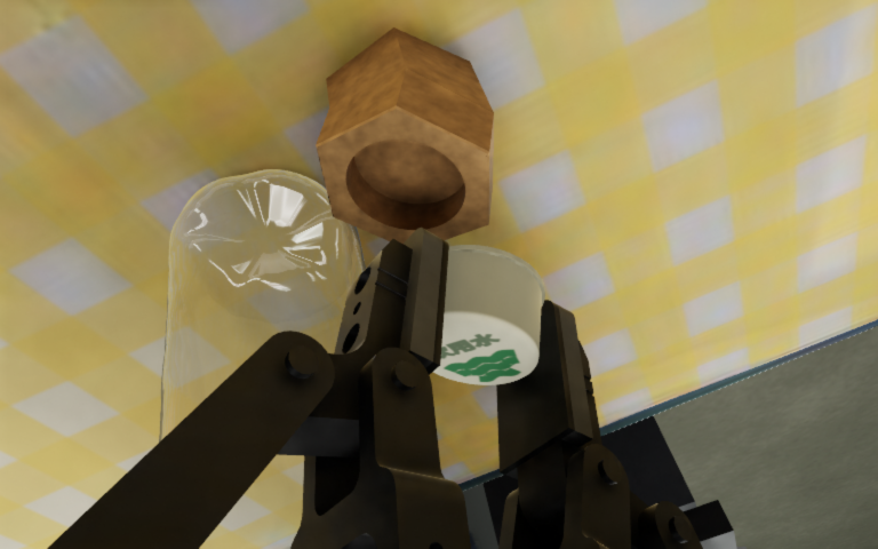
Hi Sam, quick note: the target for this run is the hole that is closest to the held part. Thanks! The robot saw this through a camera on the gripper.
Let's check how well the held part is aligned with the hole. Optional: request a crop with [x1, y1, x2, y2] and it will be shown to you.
[290, 0, 720, 430]
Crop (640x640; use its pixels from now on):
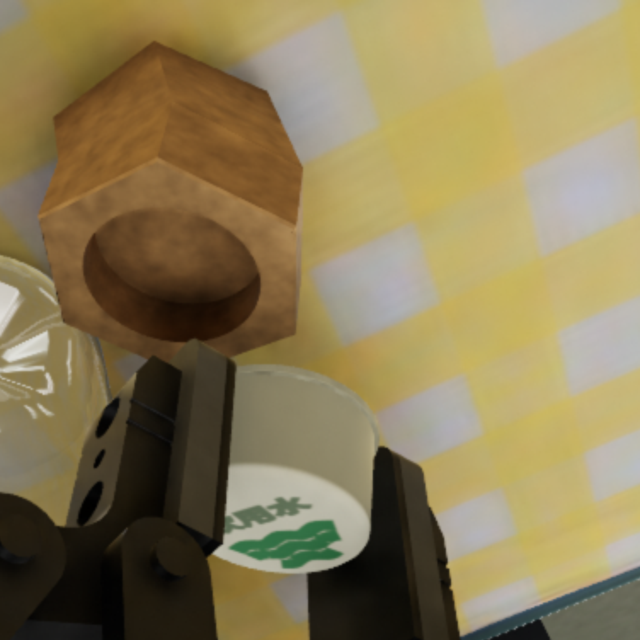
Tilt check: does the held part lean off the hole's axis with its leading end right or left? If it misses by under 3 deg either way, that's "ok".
ok
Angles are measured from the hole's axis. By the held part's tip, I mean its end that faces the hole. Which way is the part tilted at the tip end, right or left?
Right
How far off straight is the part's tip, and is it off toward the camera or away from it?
4°, toward the camera
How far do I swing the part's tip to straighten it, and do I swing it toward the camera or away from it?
4°, away from the camera
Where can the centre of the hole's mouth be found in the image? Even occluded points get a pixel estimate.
(171, 279)
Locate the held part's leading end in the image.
(280, 426)
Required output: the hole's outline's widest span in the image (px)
180 px
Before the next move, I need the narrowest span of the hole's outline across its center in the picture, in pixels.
131 px
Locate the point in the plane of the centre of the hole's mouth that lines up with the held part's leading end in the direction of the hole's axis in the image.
(295, 292)
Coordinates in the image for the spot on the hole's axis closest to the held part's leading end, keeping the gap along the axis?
(141, 410)
